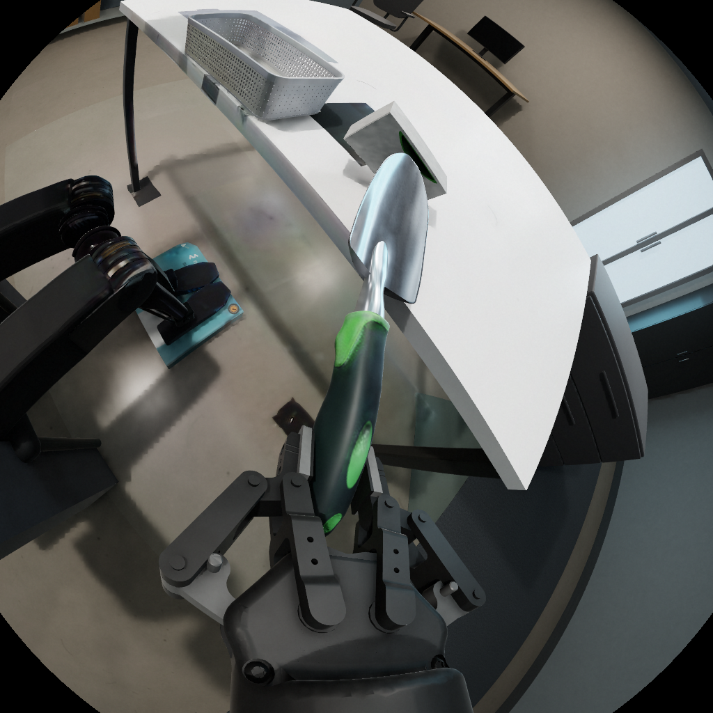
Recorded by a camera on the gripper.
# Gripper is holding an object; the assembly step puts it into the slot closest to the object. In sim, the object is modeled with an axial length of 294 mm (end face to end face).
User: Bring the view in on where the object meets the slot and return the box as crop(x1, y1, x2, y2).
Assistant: crop(190, 40, 530, 380)
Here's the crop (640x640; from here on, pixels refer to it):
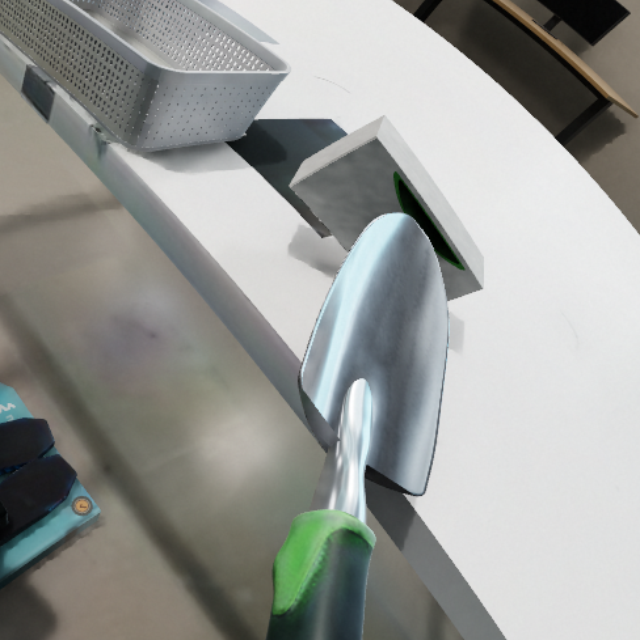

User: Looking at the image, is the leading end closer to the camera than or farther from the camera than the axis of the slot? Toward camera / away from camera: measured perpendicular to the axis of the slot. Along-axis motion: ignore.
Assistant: Closer

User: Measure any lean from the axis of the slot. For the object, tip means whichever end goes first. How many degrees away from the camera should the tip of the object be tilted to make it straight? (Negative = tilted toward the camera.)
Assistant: 8°

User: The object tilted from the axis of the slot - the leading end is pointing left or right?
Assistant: Right

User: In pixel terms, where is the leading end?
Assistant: x=420, y=227

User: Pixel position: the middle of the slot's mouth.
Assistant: x=424, y=225

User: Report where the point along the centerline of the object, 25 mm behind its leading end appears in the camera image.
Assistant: x=410, y=258

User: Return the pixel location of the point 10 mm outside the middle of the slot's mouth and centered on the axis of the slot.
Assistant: x=422, y=235

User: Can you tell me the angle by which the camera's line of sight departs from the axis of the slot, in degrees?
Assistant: 29

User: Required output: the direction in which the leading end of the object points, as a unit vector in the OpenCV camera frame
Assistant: [0.28, -0.93, 0.24]

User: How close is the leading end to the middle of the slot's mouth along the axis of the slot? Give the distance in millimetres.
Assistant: 11.9 mm

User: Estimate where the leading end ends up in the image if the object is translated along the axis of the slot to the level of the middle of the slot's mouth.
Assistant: x=421, y=215
